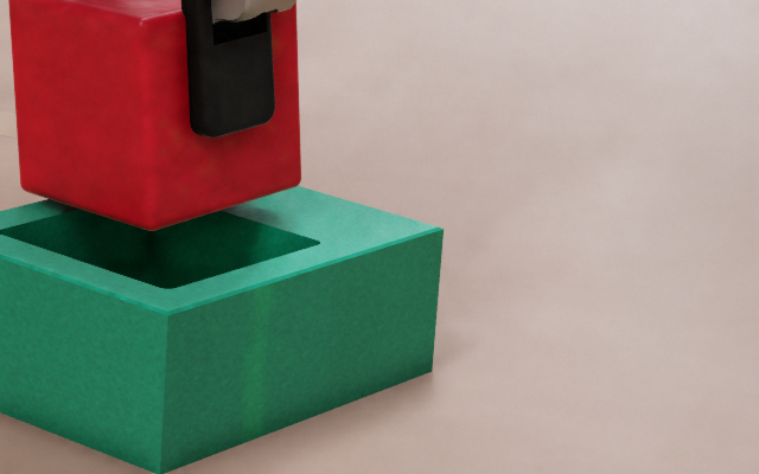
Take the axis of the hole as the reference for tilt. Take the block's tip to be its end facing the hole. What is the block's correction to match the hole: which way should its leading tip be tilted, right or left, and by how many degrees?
Left, 5 degrees
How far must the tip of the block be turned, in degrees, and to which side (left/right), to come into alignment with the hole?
5 degrees, left
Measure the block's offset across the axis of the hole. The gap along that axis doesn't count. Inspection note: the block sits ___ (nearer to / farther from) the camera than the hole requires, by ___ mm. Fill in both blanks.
Farther from, 23.6 mm
